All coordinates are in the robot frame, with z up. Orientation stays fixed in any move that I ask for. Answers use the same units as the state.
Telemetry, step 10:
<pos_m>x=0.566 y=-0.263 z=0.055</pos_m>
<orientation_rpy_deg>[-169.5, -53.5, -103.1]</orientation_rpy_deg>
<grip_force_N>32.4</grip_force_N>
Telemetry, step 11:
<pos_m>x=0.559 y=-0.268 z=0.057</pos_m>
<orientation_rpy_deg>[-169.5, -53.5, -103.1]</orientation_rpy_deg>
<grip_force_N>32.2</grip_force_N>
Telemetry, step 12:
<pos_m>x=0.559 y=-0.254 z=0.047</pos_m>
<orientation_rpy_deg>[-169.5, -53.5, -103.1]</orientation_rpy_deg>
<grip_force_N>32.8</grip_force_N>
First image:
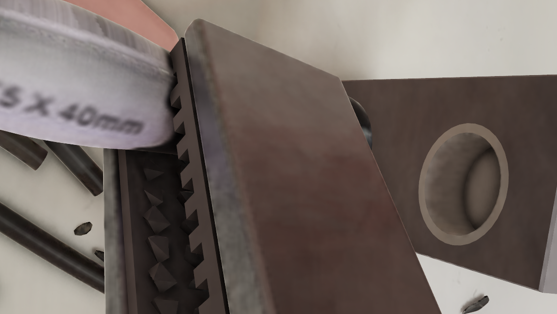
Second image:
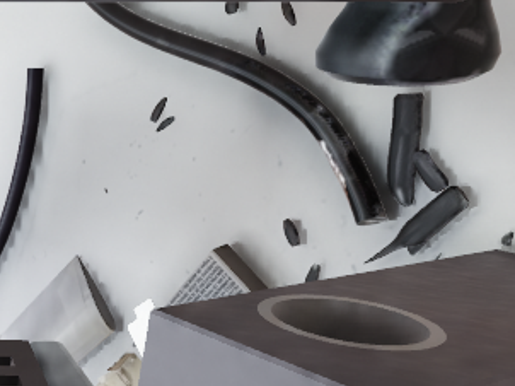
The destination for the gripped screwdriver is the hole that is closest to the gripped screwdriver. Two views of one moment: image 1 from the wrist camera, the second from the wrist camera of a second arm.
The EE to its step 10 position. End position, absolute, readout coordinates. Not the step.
x=0.566 y=-0.263 z=0.055
